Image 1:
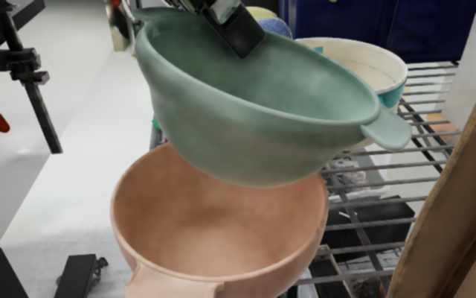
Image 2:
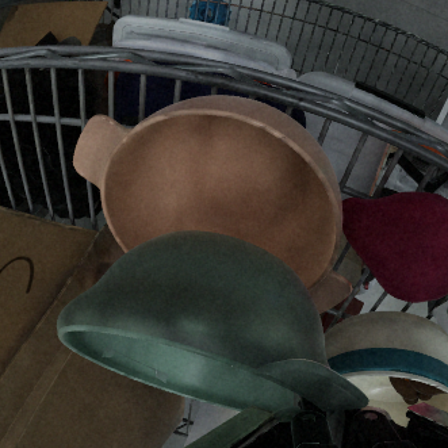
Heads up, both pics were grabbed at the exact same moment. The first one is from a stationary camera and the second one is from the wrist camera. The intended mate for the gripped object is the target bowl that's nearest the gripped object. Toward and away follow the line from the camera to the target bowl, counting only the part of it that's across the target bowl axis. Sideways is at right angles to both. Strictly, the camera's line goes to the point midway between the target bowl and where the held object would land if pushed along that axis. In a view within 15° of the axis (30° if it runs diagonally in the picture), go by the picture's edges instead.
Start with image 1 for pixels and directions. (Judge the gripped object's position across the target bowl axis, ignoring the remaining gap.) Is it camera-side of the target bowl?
No.
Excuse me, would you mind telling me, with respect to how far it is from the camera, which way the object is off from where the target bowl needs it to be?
Too far from the camera
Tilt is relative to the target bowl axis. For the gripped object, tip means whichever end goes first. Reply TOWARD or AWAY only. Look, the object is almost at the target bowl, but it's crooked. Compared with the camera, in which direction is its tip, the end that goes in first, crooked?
TOWARD
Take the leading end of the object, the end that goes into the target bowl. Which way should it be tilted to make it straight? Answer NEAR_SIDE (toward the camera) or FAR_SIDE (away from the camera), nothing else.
FAR_SIDE
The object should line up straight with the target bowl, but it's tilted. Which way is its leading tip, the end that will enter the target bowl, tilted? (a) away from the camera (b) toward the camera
b
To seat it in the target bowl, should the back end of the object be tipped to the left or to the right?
left
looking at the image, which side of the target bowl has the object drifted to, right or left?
right
